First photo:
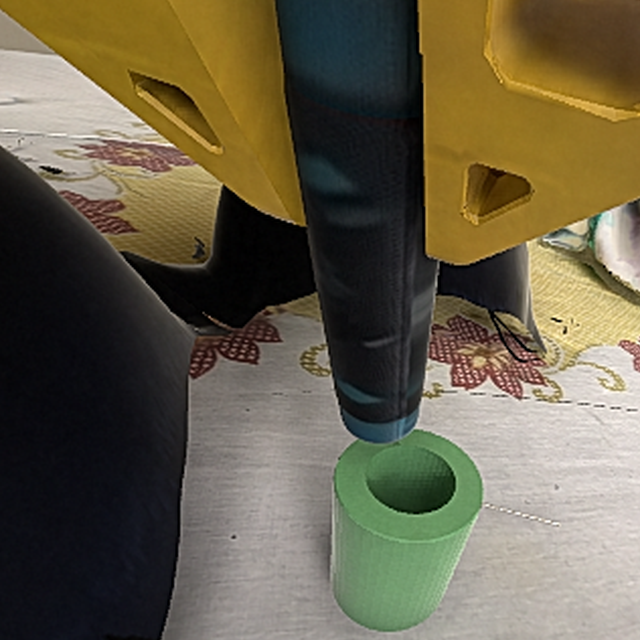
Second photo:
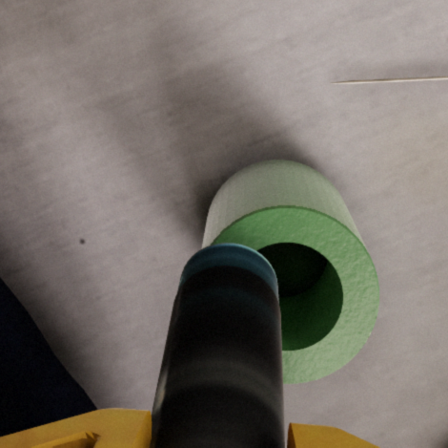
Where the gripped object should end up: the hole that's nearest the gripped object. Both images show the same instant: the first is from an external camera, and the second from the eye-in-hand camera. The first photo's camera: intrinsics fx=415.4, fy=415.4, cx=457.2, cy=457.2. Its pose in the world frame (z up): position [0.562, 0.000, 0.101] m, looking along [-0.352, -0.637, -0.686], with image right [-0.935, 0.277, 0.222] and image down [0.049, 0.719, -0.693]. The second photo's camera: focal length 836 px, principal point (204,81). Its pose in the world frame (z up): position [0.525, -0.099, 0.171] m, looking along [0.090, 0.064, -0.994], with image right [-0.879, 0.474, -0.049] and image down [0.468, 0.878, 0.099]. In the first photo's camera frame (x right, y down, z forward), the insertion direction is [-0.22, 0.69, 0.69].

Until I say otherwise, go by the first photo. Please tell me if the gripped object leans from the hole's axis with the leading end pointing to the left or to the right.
right
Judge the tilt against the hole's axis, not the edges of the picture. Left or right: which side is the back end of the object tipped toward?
Left
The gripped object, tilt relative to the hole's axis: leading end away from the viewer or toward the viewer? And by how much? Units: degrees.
14° away
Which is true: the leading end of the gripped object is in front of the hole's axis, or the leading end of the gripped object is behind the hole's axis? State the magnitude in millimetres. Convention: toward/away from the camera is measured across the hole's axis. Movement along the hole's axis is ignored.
6.8 mm behind
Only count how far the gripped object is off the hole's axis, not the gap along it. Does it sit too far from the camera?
Yes.
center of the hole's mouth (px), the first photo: (411,477)
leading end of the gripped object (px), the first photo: (380,412)
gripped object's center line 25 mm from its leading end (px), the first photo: (378,304)
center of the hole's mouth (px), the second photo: (286,296)
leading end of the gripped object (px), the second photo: (228,285)
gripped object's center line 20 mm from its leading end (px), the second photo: (221,373)
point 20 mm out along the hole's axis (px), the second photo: (293,348)
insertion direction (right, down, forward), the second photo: [0.05, -0.10, 0.99]
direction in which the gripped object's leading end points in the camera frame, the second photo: [0.07, -0.34, 0.94]
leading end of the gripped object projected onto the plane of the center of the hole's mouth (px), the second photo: (230,265)
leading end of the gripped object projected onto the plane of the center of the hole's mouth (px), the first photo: (376,447)
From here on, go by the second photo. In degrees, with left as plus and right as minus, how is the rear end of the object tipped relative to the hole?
+2°
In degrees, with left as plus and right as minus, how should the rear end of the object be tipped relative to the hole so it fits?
-2°
